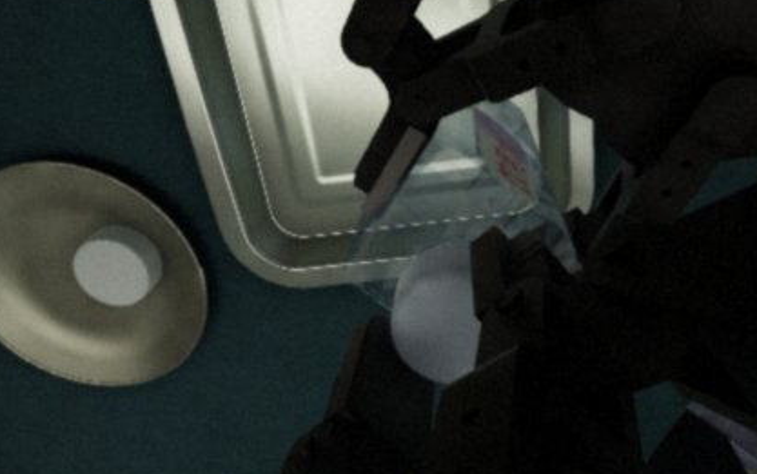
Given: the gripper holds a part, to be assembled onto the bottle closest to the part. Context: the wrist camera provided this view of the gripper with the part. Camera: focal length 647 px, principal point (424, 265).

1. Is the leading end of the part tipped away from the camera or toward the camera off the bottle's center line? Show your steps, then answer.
Leading end at (455, 299)
10 mm back along its center line: (455, 319)
If it were straight, that would be at (455, 321)
The difference has a component of 2.7 px toward the camera
At about 3.76 px/mm, that's 2.7 / 3.76 = 0.7 mm
Its back end leans asin(0.7 / 10) = 4° that way, so its leading end points away from the camera
Answer: Away
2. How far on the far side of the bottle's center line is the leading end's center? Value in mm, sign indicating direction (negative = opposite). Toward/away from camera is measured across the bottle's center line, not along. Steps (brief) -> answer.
Leading end at (455, 299), bottle at (457, 275)
Gap along the axis ≈ 12.7 mm
Pushed straight on, it lands at (456, 274)
Its miss has a component of 0.4 px toward the camera
Scale that way ≈ 3.43 px/mm
Offset = 0.4 / 3.43 = 0.1 mm
Answer: -0.1
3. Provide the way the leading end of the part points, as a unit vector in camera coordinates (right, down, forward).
[0.05, -0.39, 0.92]
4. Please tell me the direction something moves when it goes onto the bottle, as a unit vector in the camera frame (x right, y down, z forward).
[0.05, -0.46, 0.89]
